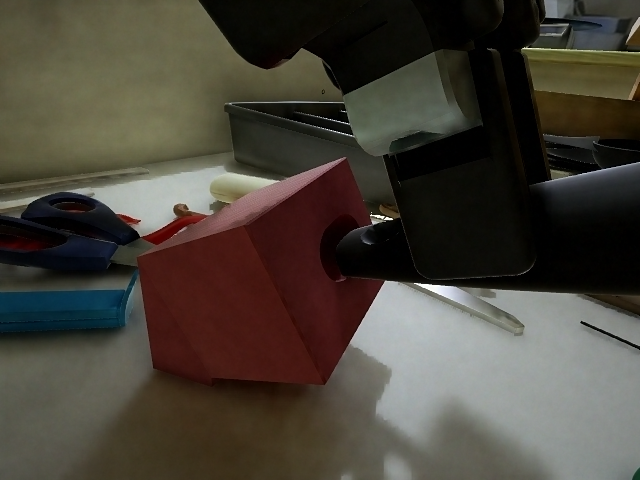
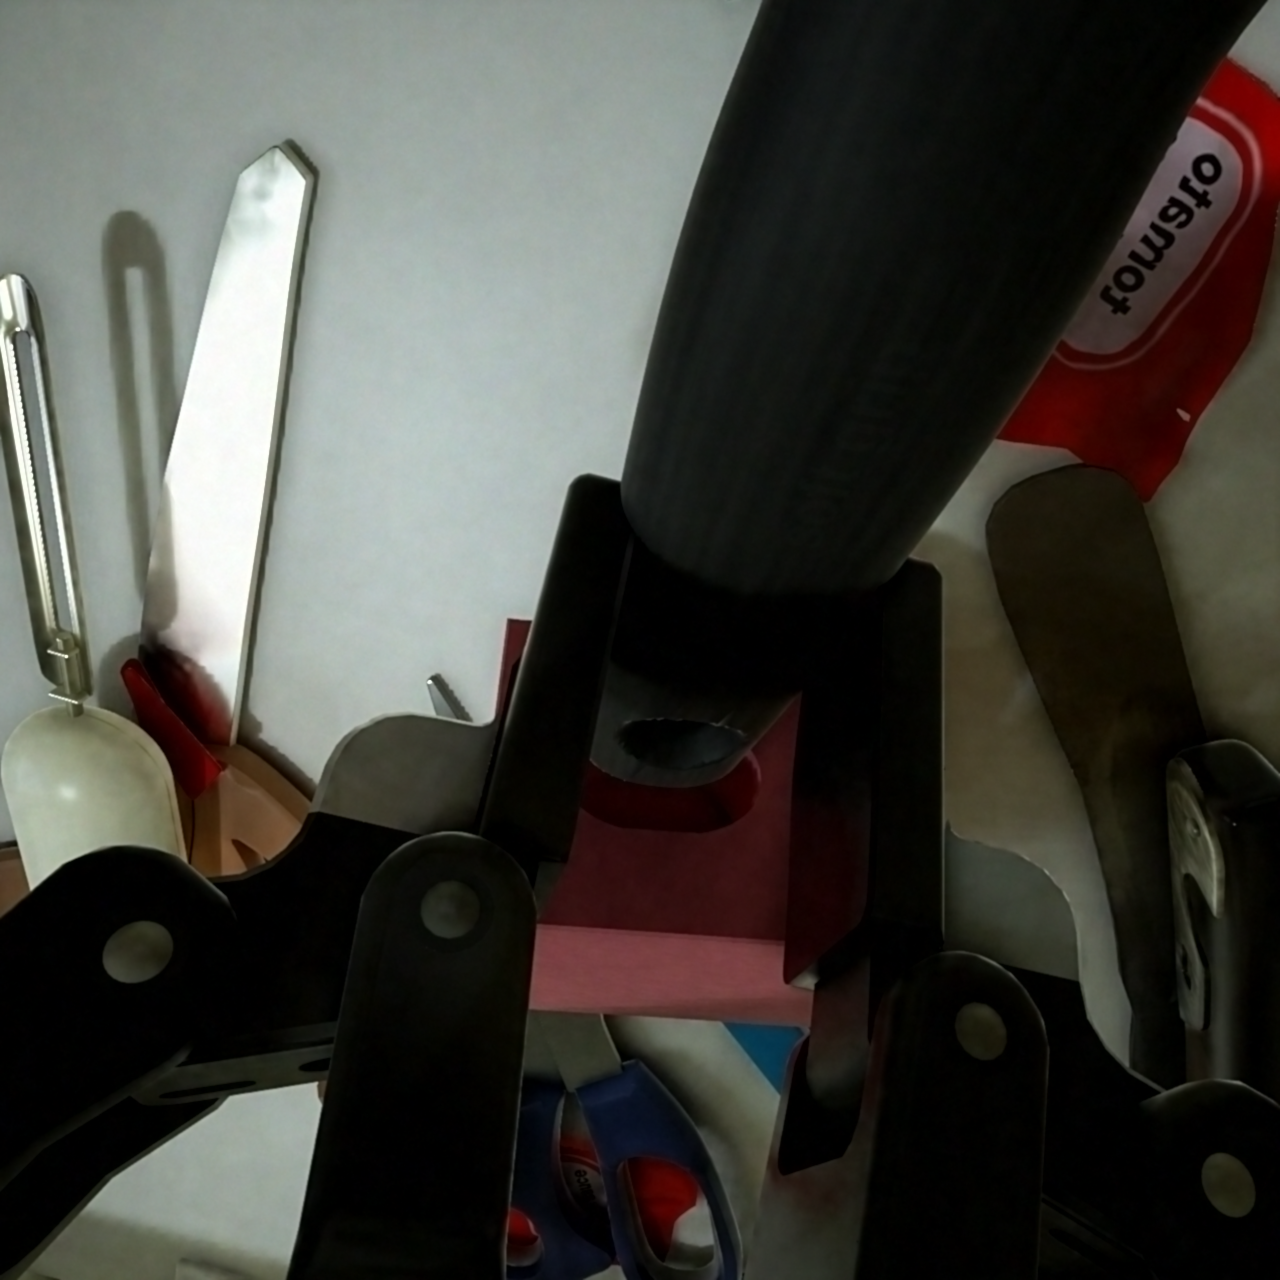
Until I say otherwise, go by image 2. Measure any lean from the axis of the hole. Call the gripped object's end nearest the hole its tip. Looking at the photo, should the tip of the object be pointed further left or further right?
It should be pointed further right.

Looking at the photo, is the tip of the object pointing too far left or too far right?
It's pointing too far left.

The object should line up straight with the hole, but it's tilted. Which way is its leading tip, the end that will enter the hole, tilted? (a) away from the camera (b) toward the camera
b

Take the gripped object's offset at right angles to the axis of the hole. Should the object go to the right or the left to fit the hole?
It should go to the right.

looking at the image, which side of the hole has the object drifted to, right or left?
left

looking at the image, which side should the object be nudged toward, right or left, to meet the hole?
right

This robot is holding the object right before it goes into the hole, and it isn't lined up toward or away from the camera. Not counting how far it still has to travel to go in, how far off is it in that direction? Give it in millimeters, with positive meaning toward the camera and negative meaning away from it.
-2.2 mm
